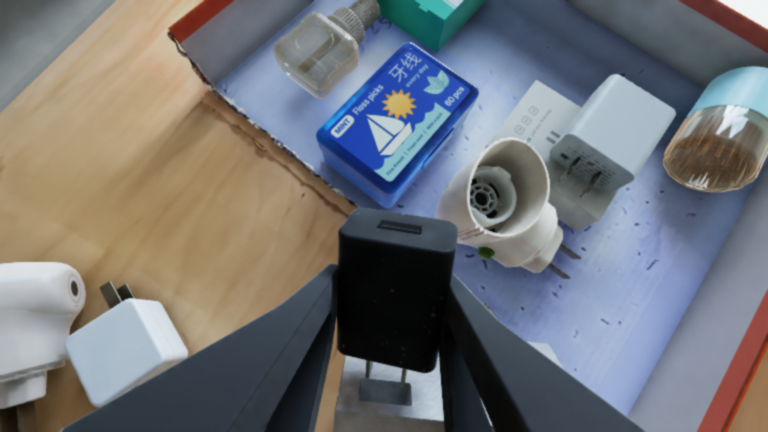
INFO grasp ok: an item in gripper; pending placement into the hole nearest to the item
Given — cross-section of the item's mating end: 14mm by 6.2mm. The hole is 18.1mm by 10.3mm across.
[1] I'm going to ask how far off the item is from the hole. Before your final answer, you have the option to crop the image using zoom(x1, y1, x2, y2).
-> zoom(280, 242, 470, 432)
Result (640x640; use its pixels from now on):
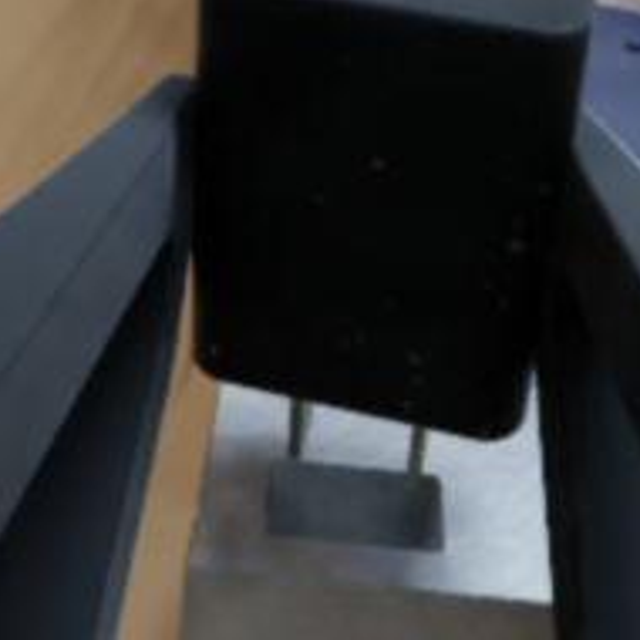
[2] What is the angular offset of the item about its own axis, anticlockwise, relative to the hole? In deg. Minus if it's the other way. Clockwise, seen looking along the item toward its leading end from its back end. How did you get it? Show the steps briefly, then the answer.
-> Across its leading end, its midline runs from (293, 437) to (423, 467)
Matched to the hole, that would run from (291, 447) to (424, 457)
So it's rolled about 11° clockwise
Final answer: -11
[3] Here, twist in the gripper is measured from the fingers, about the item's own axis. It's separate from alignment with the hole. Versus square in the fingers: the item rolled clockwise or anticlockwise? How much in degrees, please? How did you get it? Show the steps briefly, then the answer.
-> Across its leading end, its midline runs from (293, 437) to (423, 467)
Square in the fingers, that would run from (291, 446) to (424, 457)
So it's rolled about 10° clockwise
Final answer: clockwise, 10°
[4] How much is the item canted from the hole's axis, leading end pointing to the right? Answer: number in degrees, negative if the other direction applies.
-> +1
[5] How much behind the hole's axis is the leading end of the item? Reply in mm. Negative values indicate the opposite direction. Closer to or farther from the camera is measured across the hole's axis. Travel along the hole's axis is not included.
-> +4.8
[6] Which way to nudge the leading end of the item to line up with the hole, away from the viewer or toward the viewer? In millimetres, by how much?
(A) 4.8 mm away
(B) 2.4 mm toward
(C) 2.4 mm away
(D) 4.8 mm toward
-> D
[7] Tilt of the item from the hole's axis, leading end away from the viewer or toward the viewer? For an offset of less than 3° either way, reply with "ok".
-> away
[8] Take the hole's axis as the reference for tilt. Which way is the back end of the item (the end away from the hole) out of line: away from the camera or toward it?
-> Toward it
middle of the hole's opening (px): (354, 503)
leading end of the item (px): (357, 452)
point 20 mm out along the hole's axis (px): (375, 339)
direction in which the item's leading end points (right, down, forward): [-0.07, 0.90, 0.42]
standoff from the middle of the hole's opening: 2.2 mm
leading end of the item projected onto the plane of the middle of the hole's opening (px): (355, 469)
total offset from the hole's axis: 4.8 mm
